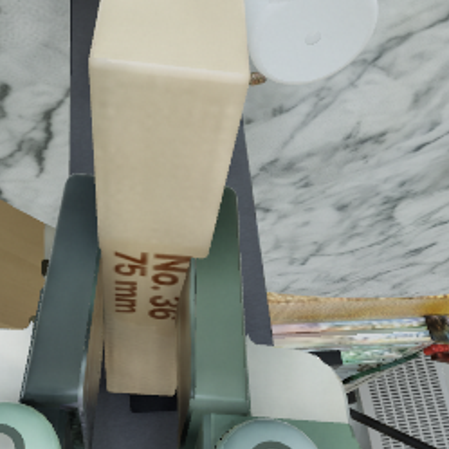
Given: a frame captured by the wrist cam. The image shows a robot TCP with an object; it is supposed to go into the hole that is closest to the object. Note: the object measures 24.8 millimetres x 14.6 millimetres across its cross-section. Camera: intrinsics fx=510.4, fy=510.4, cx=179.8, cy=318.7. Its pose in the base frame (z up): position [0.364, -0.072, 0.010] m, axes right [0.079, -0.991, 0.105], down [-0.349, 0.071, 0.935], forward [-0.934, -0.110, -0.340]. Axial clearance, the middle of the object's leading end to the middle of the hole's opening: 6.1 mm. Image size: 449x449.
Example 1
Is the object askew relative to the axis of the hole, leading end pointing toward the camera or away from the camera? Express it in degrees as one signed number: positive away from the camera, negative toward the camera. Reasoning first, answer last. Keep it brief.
Leading end at (144, 343)
50 mm back along its center line: (158, 178)
If it were straight, that would be at (149, 230)
The difference has a component of 56.7 px away from the camera
At about 6.23 px/mm, that's 56.7 / 6.23 = 9.1 mm
Its back end leans asin(9.1 / 50) = 10° that way, so its leading end points toward the camera
Answer: -10
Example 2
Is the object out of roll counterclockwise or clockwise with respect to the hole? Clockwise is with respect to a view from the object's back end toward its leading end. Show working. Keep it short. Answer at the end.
Across its leading end, its midline runs from (111, 341) to (176, 346)
Matched to the hole, that would run from (111, 344) to (176, 343)
So it's rolled about 6° clockwise
Answer: Clockwise
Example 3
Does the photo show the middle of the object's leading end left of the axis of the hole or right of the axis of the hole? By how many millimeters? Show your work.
Leading end at (144, 343), hole at (166, 351)
Gap along the axis ≈ 6.1 mm
Pushed straight in, it lands at (143, 351)
Its miss has a component of 22.1 px left
Scale that way ≈ 4.23 px/mm
Offset = 22.1 / 4.23 = 5.2 mm
Answer: Left, 5.2 mm
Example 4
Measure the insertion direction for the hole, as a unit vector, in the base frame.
[-1.00, 0.00, 0.00]
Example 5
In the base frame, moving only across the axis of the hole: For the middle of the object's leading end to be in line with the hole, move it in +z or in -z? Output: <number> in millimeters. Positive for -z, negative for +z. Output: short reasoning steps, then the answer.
Move right ≈ 5.2 mm, along [0.00, -0.98, 0.19]
Move away from the camera ≈ 0.6 mm, along [0.00, -0.19, -0.98]
z: 5.2 × 0.19 + 0.6 × -0.98 = 0.4 mm
Answer: -0.4
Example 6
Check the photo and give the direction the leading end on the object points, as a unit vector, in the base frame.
[-0.98, 0.04, 0.18]
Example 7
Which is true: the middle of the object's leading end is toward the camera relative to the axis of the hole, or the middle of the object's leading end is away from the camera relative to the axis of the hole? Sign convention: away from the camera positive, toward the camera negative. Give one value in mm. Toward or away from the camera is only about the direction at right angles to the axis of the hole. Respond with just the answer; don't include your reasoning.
-0.6
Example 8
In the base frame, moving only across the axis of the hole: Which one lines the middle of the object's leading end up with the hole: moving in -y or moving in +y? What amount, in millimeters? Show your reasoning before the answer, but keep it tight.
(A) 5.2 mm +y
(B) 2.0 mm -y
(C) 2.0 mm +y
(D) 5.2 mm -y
Move right ≈ 5.2 mm, along [0.00, -0.98, 0.19]
Move away from the camera ≈ 0.6 mm, along [0.00, -0.19, -0.98]
y: 5.2 × -0.98 + 0.6 × -0.19 = -5.2 mm
Answer: D
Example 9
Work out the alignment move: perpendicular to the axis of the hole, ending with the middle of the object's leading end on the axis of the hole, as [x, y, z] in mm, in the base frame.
[0.0, -5.2, 0.4]
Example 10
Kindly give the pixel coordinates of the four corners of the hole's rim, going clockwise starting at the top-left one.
(125, 297), (199, 295), (208, 409), (129, 413)
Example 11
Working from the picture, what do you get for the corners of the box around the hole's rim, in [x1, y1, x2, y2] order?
[125, 295, 208, 413]
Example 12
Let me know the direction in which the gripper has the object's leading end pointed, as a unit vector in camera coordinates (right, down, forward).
[-0.10, 0.51, 0.85]
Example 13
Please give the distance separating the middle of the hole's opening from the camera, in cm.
12.1 cm
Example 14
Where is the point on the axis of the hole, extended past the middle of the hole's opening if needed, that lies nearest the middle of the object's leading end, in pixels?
(167, 343)
